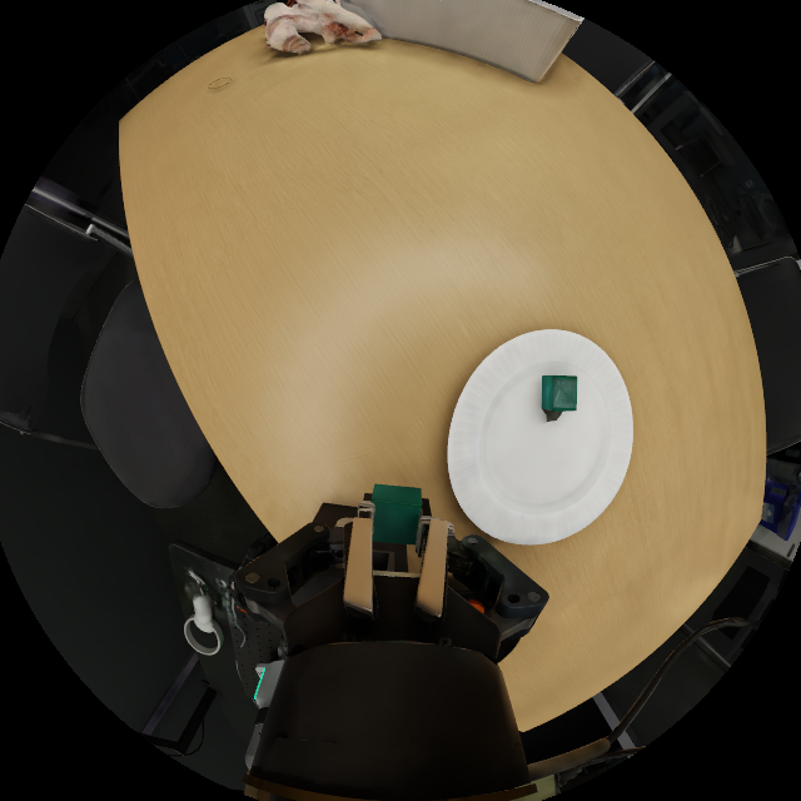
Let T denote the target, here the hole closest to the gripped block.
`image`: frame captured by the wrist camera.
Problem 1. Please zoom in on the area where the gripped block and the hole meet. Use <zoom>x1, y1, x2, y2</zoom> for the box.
<zoom>290, 440, 470, 620</zoom>
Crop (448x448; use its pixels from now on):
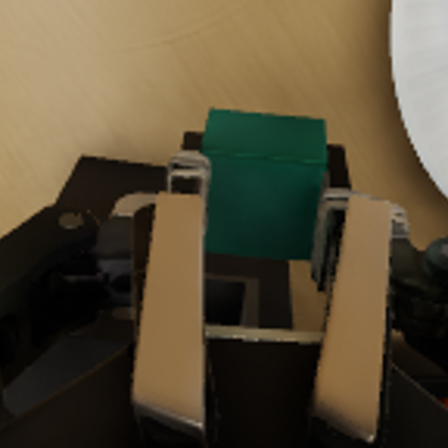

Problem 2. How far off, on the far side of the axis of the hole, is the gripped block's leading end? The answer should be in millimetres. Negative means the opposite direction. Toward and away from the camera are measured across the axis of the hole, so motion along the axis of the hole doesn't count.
+2.5

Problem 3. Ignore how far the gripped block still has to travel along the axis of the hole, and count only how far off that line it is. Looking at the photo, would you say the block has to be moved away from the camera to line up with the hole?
No

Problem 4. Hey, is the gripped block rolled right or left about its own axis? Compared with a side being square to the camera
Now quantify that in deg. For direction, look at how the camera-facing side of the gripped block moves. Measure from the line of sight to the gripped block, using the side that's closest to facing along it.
0°

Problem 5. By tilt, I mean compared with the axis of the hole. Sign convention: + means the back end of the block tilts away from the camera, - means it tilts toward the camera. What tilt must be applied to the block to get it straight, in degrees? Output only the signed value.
+10

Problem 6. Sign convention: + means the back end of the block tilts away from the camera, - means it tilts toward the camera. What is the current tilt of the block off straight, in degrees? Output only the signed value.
-10

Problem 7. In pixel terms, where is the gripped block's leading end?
(255, 232)

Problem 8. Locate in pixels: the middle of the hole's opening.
(188, 298)

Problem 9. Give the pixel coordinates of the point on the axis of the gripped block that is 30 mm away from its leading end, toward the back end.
(263, 146)

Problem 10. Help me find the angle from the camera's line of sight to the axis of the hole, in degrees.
54°

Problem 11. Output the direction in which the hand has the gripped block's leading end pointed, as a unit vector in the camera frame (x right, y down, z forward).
[-0.09, 0.97, 0.24]

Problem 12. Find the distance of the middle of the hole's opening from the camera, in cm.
22.4 cm

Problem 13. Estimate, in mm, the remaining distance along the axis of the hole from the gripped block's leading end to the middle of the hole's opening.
24.0 mm

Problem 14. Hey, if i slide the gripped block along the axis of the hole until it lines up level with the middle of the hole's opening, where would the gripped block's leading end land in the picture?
(247, 299)

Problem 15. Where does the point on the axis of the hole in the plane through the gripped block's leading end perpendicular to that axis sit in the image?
(194, 230)
